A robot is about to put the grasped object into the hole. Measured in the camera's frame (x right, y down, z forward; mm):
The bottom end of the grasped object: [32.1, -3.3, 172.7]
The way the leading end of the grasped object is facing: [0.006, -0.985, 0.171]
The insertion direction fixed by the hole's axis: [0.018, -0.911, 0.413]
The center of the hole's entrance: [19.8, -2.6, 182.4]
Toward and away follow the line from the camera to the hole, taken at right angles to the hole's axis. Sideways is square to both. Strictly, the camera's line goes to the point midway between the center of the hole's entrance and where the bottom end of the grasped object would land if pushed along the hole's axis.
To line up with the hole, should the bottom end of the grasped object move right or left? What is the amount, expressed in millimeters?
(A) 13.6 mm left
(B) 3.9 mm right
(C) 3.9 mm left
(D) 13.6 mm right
A
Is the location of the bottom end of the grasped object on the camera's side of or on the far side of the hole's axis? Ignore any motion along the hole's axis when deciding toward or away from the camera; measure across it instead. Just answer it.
Camera's side
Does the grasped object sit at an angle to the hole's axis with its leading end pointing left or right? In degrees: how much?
Right, 2°
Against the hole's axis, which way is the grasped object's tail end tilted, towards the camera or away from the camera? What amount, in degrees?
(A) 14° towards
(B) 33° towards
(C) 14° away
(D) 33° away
C
